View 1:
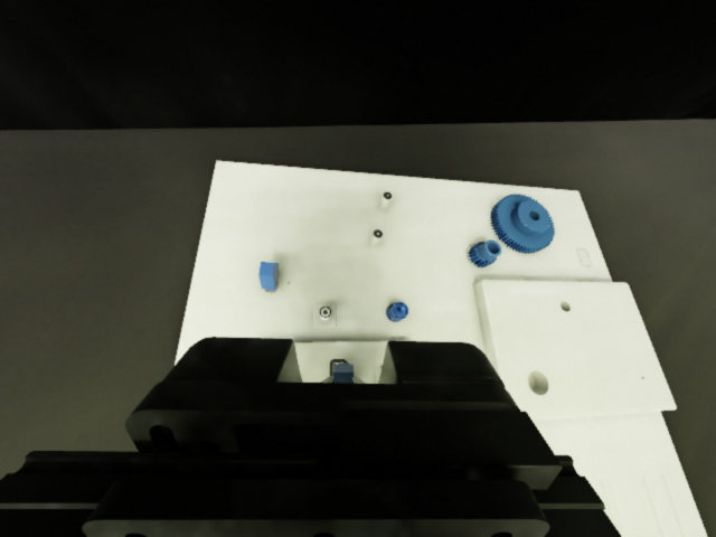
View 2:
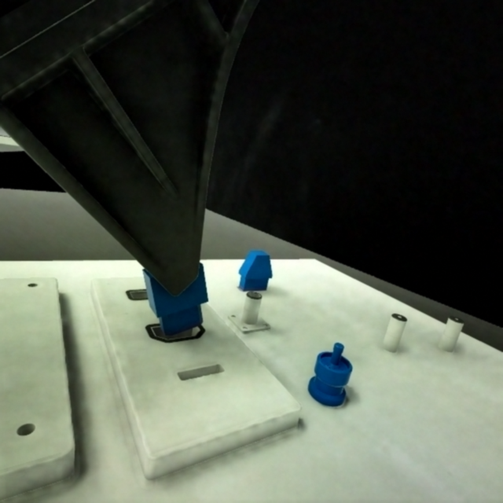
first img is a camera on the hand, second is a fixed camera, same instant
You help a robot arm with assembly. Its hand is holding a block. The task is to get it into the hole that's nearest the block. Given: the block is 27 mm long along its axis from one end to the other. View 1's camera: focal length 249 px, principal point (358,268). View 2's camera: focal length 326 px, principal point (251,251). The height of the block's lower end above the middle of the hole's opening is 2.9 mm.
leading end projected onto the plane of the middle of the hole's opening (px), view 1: (343,374)
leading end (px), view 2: (183,326)
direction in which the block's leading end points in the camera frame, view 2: [0.09, 0.95, 0.30]
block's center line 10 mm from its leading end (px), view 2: (179,304)
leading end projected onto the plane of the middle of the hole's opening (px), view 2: (182,332)
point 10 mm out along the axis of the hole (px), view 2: (180,309)
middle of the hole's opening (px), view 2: (177,330)
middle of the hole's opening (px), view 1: (340,377)
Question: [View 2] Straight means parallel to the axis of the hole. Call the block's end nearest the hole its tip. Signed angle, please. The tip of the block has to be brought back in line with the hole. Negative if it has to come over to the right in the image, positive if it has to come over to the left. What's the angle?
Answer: 15°
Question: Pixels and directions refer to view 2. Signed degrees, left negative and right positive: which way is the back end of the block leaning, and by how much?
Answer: -15°
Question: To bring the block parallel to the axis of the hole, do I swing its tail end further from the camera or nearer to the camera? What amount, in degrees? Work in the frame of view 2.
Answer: 0°
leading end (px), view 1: (343,375)
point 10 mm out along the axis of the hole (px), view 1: (342,378)
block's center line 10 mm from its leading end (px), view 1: (343,380)
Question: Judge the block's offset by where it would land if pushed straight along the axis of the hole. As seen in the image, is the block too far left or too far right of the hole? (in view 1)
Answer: Too far right
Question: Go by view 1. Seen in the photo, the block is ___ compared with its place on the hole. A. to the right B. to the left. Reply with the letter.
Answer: A
